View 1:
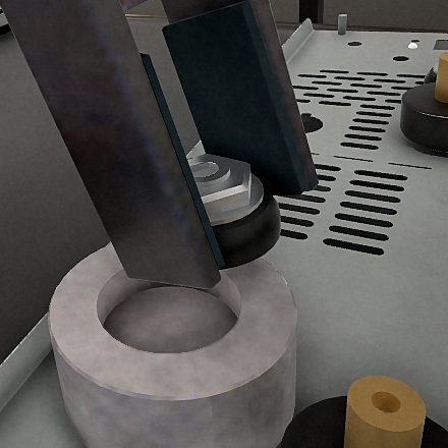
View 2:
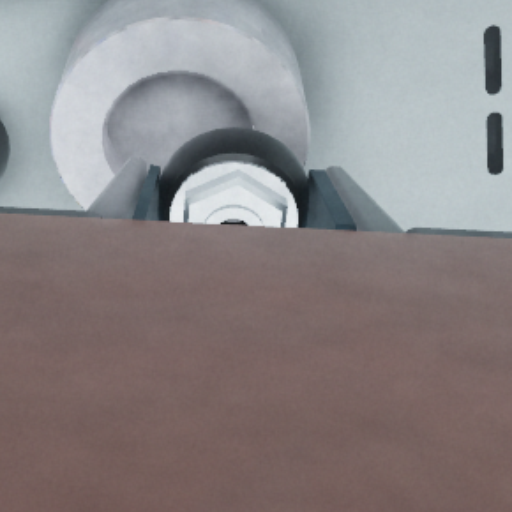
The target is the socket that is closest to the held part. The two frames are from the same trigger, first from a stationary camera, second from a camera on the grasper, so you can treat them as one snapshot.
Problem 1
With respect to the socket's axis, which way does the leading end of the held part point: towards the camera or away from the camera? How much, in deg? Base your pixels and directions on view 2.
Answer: Away, 3°

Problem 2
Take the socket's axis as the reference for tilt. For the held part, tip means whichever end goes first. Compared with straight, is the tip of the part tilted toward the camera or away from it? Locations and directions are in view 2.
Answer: The tip is tilted 3° away from the camera.

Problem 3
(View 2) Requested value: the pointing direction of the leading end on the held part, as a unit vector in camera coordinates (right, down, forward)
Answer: [0.10, -0.45, 0.89]

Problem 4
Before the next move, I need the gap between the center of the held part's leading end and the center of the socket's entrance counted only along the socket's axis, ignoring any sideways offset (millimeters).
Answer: 14 mm

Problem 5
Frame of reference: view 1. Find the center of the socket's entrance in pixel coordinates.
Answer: (167,300)

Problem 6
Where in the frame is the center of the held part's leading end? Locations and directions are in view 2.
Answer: (233,196)

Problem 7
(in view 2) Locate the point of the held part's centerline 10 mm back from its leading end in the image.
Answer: (233,221)

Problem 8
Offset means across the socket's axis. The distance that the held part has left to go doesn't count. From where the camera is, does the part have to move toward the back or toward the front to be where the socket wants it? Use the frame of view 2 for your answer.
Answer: front

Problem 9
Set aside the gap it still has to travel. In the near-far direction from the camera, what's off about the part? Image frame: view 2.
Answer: It's too far from the camera.

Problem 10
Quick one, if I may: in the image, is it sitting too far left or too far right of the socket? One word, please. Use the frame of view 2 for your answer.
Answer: right

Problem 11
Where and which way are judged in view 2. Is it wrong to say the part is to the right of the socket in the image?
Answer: No

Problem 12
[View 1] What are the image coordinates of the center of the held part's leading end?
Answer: (209,229)

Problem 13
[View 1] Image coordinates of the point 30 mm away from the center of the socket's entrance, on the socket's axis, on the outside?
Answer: (156,185)

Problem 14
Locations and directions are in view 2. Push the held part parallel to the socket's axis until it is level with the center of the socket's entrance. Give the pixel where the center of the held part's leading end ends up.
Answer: (231,161)

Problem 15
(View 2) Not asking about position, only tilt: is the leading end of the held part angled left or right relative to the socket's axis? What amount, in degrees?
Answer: Right, 1°

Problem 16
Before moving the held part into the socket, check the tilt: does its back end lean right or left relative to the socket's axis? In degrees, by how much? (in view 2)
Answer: Left, 1°

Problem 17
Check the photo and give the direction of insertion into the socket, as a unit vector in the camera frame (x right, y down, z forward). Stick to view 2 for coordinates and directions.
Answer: [0.08, -0.50, 0.86]

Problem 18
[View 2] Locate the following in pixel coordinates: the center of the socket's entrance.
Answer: (178,141)

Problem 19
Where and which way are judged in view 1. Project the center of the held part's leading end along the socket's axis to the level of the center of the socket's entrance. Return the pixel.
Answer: (212,281)

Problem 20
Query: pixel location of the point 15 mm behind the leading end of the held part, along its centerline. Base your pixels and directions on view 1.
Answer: (201,169)

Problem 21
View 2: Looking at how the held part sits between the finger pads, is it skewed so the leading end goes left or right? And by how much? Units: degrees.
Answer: 0°

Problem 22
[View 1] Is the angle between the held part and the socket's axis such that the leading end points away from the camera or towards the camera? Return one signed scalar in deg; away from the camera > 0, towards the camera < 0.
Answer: -1

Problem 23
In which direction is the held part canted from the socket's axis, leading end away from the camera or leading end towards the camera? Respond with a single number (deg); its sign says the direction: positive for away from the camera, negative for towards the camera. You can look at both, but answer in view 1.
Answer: -1
